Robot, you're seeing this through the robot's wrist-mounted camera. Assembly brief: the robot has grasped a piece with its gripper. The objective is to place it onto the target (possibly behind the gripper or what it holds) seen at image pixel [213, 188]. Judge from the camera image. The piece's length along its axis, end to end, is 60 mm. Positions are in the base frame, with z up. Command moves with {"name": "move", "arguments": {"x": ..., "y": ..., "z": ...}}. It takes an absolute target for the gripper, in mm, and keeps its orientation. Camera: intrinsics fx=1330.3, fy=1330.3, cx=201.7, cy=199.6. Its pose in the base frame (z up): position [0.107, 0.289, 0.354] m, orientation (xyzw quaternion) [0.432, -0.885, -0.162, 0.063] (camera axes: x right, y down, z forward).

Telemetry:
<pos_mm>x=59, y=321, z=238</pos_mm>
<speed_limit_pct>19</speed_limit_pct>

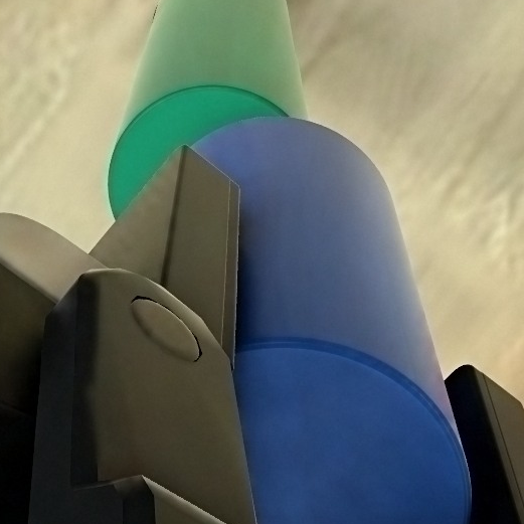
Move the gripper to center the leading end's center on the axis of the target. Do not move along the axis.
{"name": "move", "arguments": {"x": 61, "y": 329, "z": 238}}
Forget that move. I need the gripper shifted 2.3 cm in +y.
{"name": "move", "arguments": {"x": 59, "y": 344, "z": 238}}
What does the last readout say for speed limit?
19%
